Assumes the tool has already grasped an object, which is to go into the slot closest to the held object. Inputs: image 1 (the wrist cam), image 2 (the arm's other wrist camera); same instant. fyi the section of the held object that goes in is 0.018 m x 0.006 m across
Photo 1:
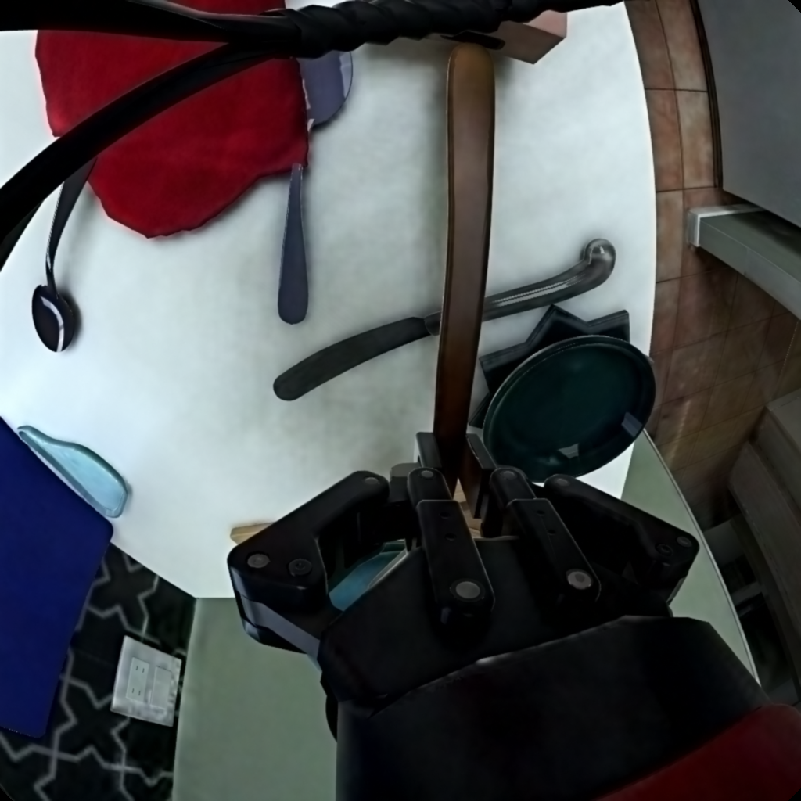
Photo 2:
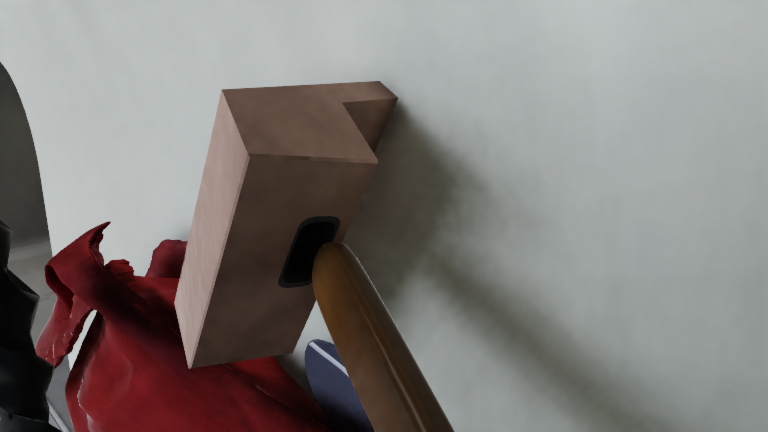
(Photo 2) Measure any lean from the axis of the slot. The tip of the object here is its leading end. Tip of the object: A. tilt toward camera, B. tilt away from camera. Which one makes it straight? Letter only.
A
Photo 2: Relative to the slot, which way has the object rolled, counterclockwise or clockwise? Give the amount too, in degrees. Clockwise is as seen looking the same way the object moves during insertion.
counterclockwise, 2°
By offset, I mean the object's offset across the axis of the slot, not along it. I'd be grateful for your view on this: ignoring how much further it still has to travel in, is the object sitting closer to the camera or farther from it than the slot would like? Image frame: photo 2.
farther
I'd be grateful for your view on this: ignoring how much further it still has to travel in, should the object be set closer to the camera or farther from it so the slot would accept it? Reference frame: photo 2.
closer
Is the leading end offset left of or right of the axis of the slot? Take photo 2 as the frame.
right
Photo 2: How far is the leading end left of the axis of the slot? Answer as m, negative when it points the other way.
-0.003
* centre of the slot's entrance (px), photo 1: [472, 38]
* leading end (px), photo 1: [472, 44]
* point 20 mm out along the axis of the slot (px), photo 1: [467, 79]
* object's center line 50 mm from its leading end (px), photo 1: [468, 154]
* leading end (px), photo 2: [323, 253]
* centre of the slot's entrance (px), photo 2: [308, 253]
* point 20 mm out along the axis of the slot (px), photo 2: [336, 319]
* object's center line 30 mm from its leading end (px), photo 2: [370, 351]
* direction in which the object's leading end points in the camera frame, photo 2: [-0.40, -0.63, 0.67]
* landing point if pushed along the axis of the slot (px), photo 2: [322, 250]
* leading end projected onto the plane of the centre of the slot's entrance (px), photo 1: [472, 42]
